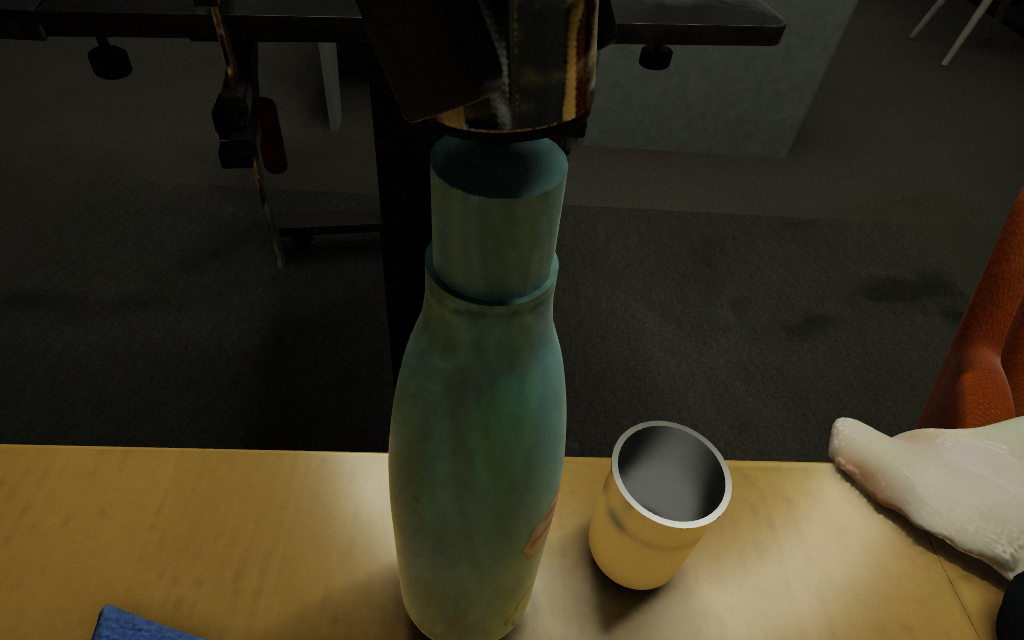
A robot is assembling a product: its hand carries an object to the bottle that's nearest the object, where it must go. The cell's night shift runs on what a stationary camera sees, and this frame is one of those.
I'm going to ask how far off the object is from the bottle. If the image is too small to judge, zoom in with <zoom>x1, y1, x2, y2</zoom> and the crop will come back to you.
<zoom>340, 0, 640, 300</zoom>
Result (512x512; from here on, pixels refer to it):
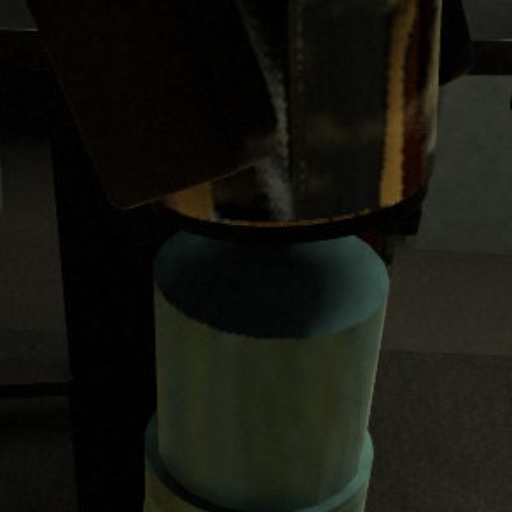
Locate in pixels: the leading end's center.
[289, 188]
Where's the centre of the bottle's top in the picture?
[271, 269]
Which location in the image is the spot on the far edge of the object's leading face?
[294, 140]
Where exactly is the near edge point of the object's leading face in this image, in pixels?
[282, 247]
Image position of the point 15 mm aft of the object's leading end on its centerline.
[281, 65]
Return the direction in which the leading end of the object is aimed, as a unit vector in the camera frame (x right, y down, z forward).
[0.06, 0.77, 0.64]
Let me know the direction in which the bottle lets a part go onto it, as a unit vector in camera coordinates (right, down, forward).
[-0.08, 0.69, 0.72]
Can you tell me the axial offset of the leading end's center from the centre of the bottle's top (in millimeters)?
11
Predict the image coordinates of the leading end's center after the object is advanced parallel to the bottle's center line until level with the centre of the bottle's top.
[282, 261]
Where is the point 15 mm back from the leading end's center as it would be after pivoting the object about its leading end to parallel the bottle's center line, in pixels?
[299, 70]
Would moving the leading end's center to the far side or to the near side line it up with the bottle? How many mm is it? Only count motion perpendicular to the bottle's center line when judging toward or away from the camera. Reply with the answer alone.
2 mm to the near side
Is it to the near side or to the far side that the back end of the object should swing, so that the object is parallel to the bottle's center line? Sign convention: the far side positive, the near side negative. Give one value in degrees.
-6
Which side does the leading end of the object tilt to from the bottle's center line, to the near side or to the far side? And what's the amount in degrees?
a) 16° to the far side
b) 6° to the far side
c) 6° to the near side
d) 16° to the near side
c
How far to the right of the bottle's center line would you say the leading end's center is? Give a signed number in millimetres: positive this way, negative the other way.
1
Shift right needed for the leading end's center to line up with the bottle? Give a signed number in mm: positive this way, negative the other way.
-1
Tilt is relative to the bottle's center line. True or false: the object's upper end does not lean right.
true
